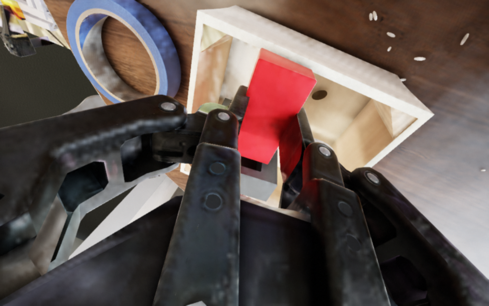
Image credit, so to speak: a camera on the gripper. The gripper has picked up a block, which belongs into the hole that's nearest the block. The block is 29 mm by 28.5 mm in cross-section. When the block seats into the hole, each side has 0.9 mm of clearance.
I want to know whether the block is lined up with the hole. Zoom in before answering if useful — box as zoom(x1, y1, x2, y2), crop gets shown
zoom(150, 40, 340, 230)
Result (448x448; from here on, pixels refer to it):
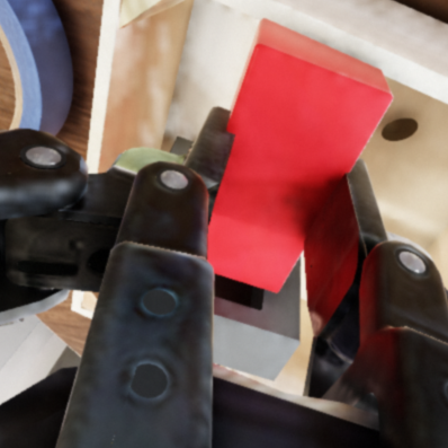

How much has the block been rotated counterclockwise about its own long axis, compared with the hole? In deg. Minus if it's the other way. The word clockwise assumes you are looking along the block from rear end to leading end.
1

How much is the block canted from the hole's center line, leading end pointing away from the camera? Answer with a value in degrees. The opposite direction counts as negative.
0

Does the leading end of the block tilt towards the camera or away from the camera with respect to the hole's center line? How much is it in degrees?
0°

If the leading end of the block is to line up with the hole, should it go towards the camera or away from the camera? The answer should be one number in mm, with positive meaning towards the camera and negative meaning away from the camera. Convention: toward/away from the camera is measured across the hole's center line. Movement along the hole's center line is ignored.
4

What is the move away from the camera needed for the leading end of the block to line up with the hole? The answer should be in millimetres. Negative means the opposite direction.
-4

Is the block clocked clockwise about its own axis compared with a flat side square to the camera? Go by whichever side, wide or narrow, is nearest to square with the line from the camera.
No

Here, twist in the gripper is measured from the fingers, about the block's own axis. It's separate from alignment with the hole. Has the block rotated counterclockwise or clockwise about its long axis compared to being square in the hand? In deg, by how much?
1° counterclockwise

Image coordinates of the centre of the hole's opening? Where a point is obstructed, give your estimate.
(218, 259)

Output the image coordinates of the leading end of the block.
(235, 247)

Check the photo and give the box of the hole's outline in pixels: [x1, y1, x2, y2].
[156, 214, 268, 311]

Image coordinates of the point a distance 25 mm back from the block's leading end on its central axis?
(265, 179)

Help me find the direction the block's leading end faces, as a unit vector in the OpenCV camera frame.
[-0.30, 0.68, 0.66]

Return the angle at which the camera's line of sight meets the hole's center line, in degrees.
49

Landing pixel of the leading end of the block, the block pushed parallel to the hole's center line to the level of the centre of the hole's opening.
(231, 256)

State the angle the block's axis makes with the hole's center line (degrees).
1
